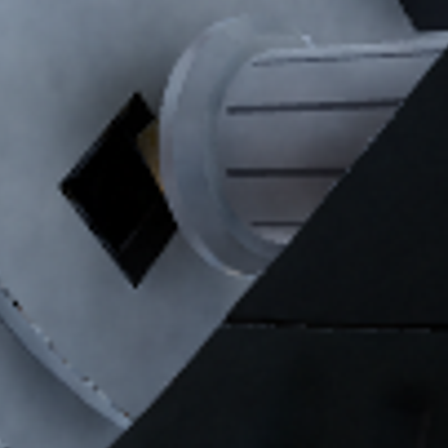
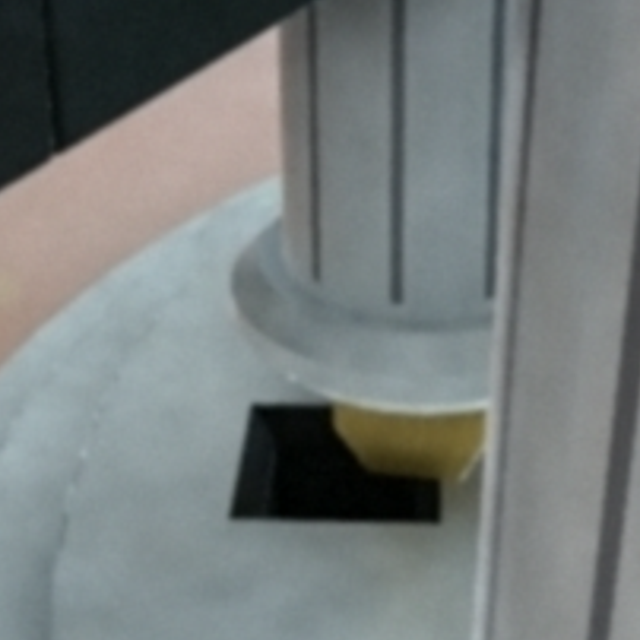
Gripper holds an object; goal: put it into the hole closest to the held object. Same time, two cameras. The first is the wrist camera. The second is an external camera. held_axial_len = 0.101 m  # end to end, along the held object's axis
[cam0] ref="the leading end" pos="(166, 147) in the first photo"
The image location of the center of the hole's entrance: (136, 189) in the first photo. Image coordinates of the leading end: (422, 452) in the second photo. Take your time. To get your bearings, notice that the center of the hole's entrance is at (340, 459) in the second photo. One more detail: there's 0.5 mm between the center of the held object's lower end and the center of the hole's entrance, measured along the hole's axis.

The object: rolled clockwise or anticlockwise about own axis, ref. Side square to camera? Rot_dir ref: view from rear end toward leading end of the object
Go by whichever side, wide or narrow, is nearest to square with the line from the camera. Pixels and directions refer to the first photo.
Anticlockwise
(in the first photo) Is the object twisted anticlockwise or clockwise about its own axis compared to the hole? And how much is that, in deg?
8.5° clockwise
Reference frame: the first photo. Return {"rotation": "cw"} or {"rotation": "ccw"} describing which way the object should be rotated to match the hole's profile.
{"rotation": "ccw"}
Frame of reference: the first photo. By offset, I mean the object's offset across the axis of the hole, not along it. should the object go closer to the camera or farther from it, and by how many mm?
closer to the camera, 4 mm
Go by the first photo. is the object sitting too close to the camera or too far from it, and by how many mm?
too far from the camera, 4 mm
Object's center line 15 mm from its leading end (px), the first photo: (267, 146)
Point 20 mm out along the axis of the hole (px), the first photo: (275, 193)
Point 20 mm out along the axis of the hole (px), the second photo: (334, 218)
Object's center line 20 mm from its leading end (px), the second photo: (425, 208)
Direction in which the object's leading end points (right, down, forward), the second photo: [0.01, 0.79, 0.61]
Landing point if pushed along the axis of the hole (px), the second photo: (422, 457)
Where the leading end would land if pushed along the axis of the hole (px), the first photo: (163, 147)
